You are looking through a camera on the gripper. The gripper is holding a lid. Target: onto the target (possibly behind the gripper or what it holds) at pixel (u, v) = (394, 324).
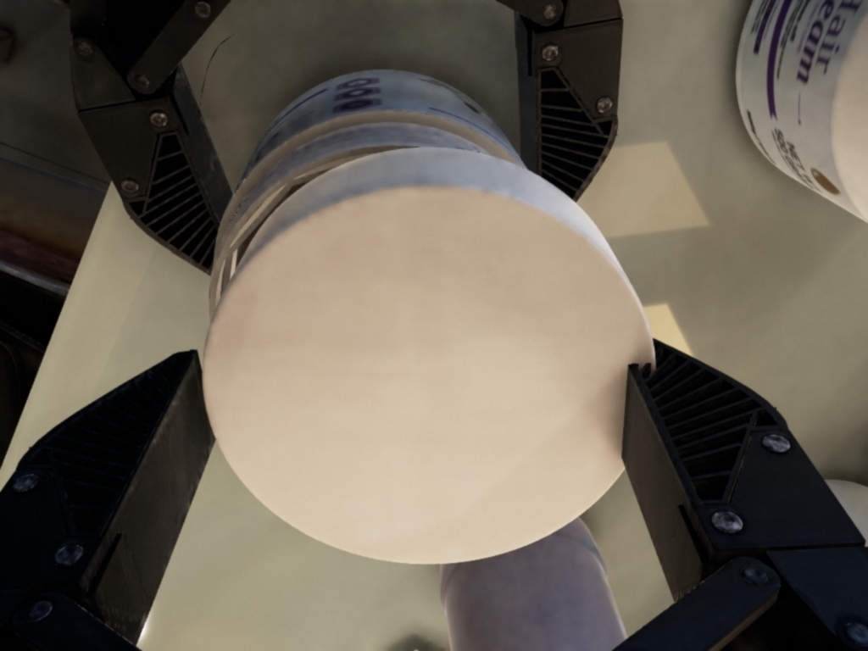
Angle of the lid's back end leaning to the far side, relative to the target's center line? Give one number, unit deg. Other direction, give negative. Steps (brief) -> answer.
Leading end at x=429, y=343
20 mm back along its center line: x=429, y=386
If it were straight, that would be at x=435, y=386
The difference has a component of 0.4 px to the near side
At about 3.63 px/mm, that's 0.4 / 3.63 = 0.1 mm
Its back end leans asin(0.1 / 20) = 0° that way
Answer: 0
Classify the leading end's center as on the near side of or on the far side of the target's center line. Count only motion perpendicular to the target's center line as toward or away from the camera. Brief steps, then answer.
Leading end at x=429, y=343, target at x=394, y=324
Gap along the axis ≈ 8.4 mm
Pushed straight on, it lands at x=426, y=328
Its miss has a component of 7.3 px to the far side
Scale that way ≈ 3.33 px/mm
Offset = 7.3 / 3.33 = 2.2 mm
Answer: Far side
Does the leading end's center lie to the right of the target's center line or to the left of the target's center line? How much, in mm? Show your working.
Leading end at x=429, y=343, target at x=394, y=324
Gap along the axis ≈ 8.4 mm
Pushed straight on, it lands at x=426, y=328
Its miss has a component of 31.8 px right
Scale that way ≈ 3.8 px/mm
Offset = 31.8 / 3.8 = 8.4 mm
Answer: Right, 8.4 mm
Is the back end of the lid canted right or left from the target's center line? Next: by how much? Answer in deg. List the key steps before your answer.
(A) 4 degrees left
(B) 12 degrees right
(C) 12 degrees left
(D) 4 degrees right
Leading end at x=429, y=343
20 mm back along its center line: x=429, y=386
If it were straight, that would be at x=435, y=386
The difference has a component of 6.0 px left
At about 4.33 px/mm, that's 6.0 / 4.33 = 1.4 mm
Its back end leans asin(1.4 / 20) = 4° that way, so its leading end points right
Answer: A
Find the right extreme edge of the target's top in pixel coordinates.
x=573, y=304
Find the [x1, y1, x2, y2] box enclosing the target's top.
[208, 146, 571, 466]
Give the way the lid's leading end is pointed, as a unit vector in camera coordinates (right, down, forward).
[-0.01, -0.48, 0.88]
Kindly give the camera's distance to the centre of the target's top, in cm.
19.5 cm
